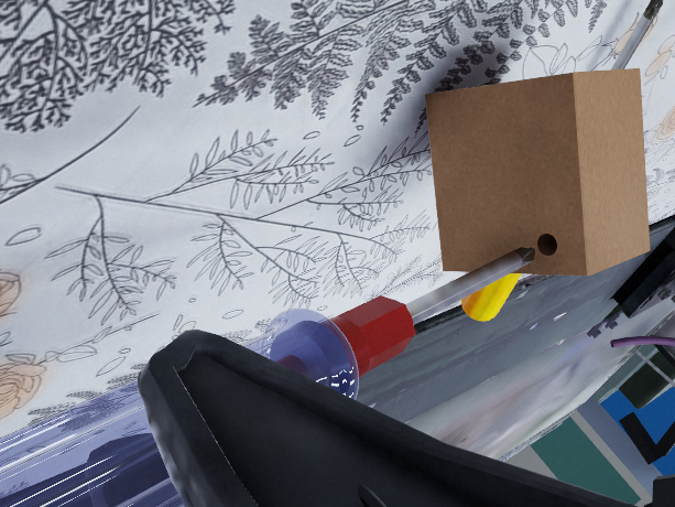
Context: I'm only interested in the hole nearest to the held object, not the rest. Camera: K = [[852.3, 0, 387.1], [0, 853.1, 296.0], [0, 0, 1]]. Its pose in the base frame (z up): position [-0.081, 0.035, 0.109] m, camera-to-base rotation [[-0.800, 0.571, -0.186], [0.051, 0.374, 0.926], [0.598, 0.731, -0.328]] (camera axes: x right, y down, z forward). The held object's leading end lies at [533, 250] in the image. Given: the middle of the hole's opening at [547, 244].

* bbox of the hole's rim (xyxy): [537, 233, 557, 255]
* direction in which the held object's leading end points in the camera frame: [0.61, -0.29, 0.74]
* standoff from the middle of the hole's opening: 3.8 mm
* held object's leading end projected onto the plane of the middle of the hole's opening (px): [541, 247]
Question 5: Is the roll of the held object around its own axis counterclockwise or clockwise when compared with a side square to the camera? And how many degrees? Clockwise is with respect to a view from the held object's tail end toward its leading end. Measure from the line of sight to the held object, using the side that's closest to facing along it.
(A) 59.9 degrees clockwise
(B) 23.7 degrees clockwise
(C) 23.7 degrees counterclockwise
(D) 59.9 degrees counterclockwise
B
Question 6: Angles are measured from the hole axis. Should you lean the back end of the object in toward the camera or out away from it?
away
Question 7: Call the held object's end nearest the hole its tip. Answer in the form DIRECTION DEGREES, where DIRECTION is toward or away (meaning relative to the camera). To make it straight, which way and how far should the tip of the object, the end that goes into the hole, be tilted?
toward 2.3
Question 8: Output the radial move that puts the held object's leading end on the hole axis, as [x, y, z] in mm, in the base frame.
[-1.1, -1.4, 0.6]
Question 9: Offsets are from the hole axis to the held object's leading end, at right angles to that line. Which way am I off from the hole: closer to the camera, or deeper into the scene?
Deeper into the scene.
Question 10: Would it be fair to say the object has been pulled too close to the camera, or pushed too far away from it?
pushed
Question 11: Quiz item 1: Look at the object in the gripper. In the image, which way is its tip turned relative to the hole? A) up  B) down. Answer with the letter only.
A
